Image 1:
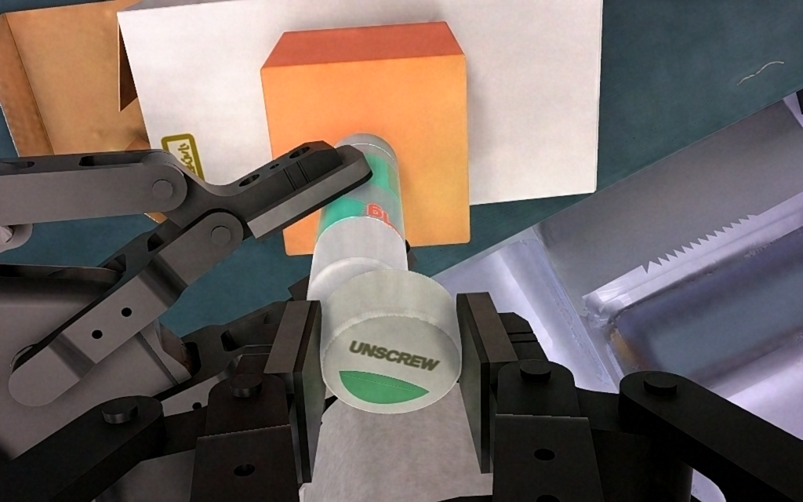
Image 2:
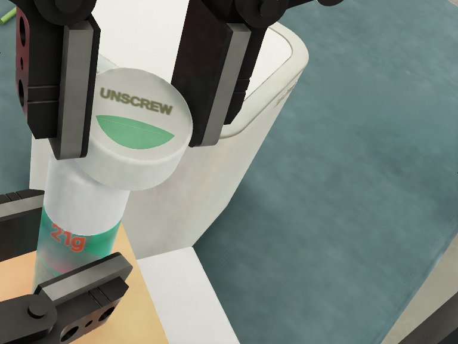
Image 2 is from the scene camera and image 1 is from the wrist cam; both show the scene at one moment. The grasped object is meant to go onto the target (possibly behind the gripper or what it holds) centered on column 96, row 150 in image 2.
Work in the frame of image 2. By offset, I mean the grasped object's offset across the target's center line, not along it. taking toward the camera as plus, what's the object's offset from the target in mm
-1.3 mm
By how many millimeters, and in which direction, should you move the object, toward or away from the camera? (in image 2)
1.3 mm toward the camera
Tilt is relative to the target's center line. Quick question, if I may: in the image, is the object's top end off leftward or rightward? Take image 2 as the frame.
It is off 5° rightward.
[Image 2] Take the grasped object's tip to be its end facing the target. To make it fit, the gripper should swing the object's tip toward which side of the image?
Right
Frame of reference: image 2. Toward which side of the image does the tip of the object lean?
Left
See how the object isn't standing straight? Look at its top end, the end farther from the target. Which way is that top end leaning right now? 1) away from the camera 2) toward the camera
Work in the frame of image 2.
2
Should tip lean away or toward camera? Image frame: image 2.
toward
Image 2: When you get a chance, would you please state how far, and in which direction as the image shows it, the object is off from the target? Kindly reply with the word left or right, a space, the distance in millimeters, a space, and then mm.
right 7.2 mm
